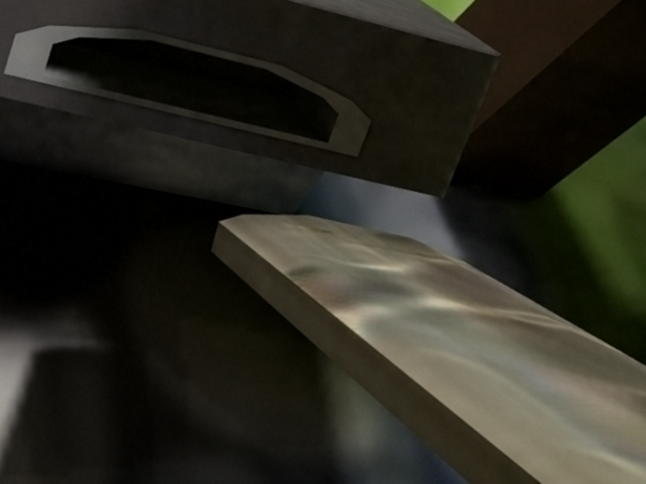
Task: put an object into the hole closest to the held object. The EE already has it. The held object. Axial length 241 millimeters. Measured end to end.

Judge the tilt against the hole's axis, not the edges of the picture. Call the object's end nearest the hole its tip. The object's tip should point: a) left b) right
b
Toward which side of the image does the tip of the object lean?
Left
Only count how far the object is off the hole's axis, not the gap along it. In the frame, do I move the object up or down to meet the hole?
up
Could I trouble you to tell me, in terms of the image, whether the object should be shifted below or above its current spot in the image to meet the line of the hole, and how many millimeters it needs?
Above, 28 mm
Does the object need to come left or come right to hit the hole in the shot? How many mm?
Left, 24 mm
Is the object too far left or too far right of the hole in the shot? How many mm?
Right, 24 mm
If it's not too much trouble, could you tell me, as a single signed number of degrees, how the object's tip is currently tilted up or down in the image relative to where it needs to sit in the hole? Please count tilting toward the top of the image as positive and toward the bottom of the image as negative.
-11°
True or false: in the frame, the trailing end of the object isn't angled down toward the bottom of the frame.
True
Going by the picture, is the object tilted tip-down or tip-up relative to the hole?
tip-down
